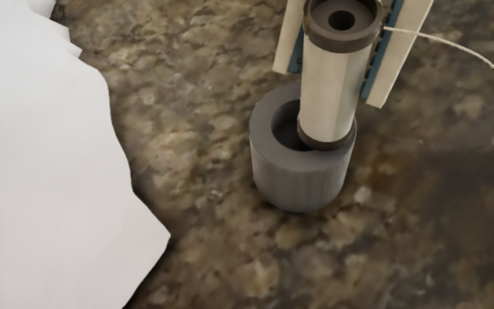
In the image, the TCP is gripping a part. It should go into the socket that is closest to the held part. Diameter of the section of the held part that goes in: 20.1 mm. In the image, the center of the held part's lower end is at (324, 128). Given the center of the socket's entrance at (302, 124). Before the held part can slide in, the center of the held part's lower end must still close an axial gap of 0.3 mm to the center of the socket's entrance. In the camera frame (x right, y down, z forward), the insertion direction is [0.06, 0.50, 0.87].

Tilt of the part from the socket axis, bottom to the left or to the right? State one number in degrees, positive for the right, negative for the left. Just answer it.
+0.1
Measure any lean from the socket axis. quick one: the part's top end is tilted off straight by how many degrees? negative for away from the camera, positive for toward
+2.1°
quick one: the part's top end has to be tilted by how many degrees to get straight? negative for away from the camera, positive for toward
-2.1°
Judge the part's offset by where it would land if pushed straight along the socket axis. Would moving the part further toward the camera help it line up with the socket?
No
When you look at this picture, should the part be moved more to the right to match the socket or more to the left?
left
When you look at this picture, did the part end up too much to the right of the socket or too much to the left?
right
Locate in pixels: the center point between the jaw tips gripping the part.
(333, 77)
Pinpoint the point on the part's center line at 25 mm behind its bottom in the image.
(331, 87)
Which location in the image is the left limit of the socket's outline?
(271, 121)
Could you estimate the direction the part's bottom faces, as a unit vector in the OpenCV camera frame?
[0.07, 0.46, 0.88]
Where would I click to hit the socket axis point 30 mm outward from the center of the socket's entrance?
(306, 71)
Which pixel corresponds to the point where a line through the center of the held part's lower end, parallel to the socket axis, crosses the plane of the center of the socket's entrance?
(324, 128)
